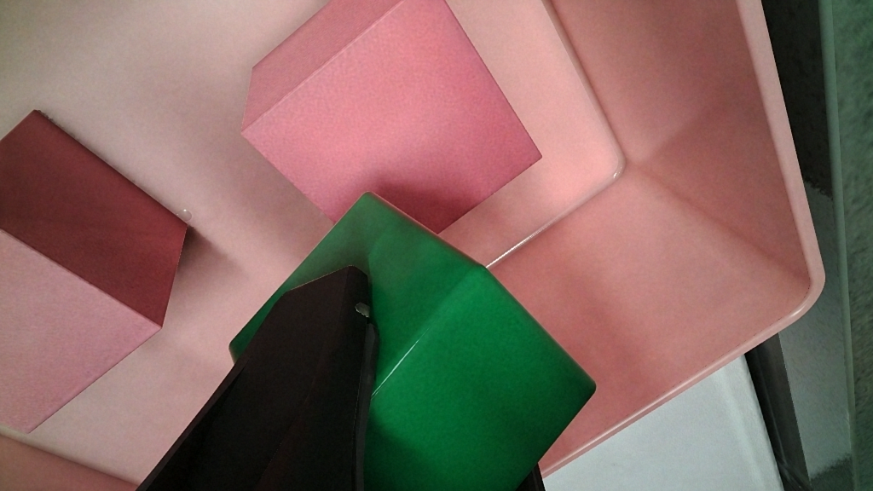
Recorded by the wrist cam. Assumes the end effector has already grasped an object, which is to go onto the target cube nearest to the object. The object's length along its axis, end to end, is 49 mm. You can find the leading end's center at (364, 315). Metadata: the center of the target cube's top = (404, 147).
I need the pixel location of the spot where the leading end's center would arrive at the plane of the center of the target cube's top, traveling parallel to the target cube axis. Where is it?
(351, 256)
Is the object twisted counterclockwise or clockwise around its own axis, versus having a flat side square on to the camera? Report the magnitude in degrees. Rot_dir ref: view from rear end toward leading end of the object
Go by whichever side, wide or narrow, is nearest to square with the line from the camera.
10.3° counterclockwise
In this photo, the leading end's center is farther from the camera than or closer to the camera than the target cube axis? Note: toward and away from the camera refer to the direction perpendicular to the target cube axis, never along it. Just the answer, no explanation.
farther
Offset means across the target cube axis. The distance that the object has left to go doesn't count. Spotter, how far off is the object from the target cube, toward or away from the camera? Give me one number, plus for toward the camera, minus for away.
-28.4 mm
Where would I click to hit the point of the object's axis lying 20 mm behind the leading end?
(398, 355)
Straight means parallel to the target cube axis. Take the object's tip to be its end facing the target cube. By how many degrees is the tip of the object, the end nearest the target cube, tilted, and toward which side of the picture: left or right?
17.2° to the left
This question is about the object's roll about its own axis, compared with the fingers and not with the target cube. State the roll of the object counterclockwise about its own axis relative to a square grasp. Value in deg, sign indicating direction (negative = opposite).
1.4
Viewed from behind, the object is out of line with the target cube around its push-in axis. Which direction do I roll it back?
Clockwise
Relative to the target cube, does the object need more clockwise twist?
Yes.
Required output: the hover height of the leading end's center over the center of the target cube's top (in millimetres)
27.1
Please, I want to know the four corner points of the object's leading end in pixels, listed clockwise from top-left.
(365, 186), (475, 292), (363, 423), (222, 345)
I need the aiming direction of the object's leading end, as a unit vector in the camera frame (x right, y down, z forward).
[-0.50, -0.35, 0.80]
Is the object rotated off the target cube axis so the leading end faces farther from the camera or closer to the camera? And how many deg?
6.4° farther
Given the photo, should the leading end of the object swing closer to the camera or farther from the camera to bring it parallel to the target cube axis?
closer
